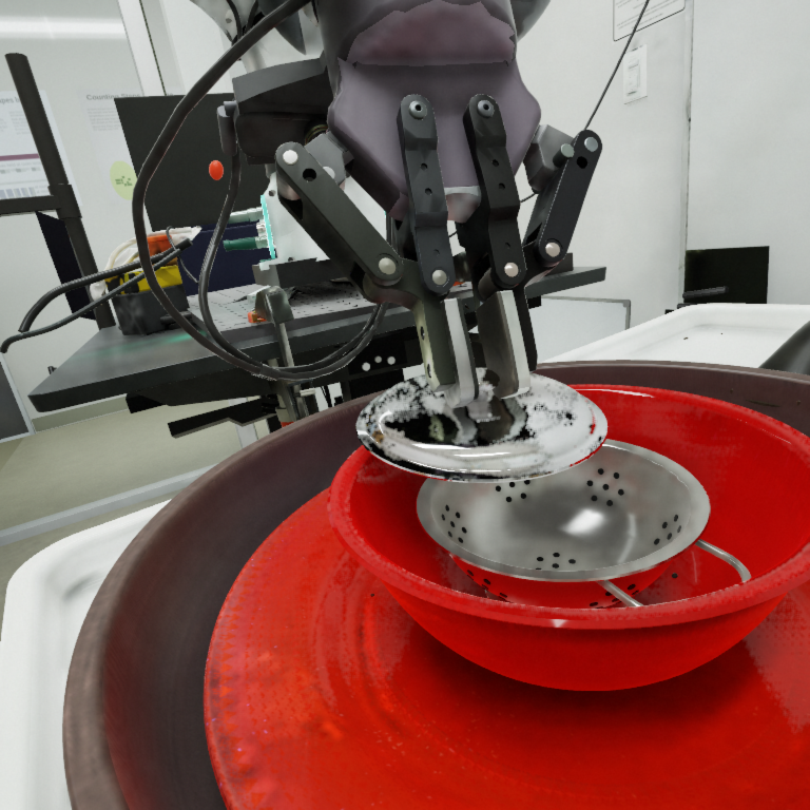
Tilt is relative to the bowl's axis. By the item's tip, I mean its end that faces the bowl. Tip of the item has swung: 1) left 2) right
1

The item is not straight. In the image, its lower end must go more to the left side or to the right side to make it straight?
right

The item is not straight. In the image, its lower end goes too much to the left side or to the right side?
left

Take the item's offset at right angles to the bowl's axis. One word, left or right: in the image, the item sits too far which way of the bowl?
left

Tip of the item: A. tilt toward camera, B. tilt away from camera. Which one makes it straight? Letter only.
A

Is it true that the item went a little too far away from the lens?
Yes
